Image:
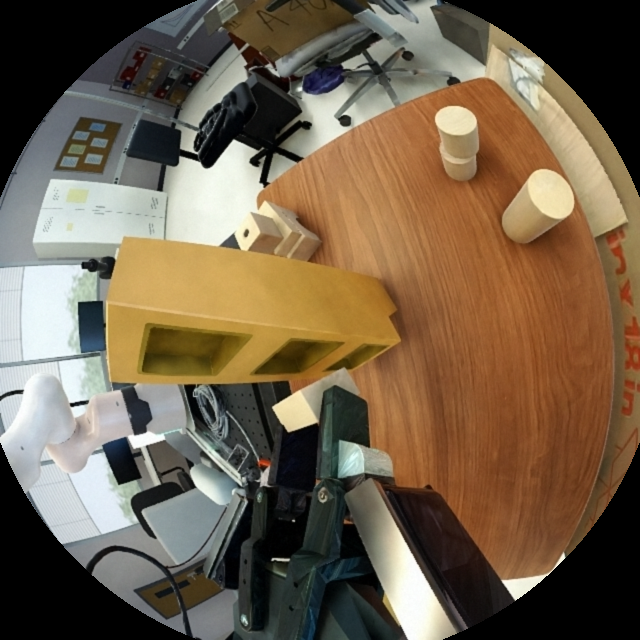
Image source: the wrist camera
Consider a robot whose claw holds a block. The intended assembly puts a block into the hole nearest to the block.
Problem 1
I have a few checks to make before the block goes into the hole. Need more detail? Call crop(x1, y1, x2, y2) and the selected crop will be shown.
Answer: crop(200, 290, 380, 470)
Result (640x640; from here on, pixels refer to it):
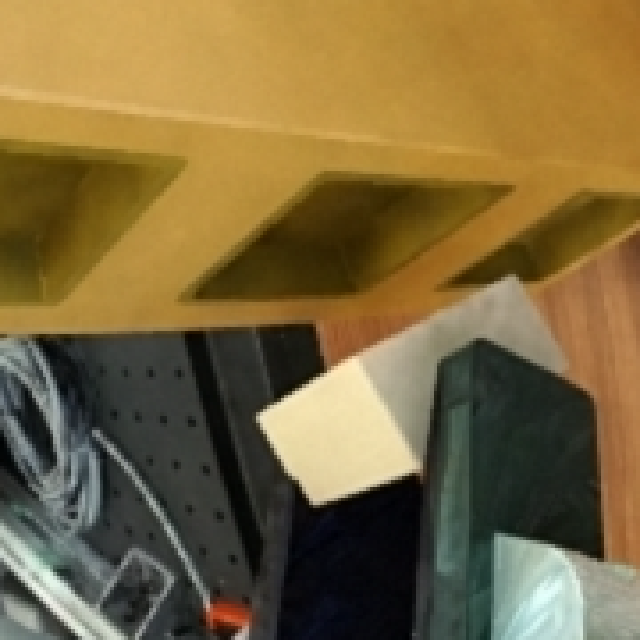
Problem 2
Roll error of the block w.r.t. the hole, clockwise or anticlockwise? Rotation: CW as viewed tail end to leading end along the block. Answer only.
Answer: Anticlockwise
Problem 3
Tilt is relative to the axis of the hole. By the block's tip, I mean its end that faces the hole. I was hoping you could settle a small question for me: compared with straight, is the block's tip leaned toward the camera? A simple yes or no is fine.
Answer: Yes
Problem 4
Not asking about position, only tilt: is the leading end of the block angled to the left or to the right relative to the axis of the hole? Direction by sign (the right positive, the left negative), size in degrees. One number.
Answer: -9
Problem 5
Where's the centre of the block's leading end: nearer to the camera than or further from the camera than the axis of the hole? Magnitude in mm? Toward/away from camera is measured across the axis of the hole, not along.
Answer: Further, 0.3 mm
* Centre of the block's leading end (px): (380, 348)
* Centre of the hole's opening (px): (344, 247)
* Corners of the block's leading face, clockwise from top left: (248, 418), (351, 355), (518, 270), (400, 343)
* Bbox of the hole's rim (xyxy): [184, 179, 503, 299]
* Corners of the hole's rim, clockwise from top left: (184, 299), (326, 179), (503, 191), (357, 292)
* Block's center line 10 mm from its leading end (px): (417, 413)
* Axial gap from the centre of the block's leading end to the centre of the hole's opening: 15.0 mm
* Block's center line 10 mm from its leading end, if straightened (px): (405, 418)
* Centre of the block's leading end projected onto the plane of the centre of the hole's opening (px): (344, 247)
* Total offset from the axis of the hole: 0.3 mm
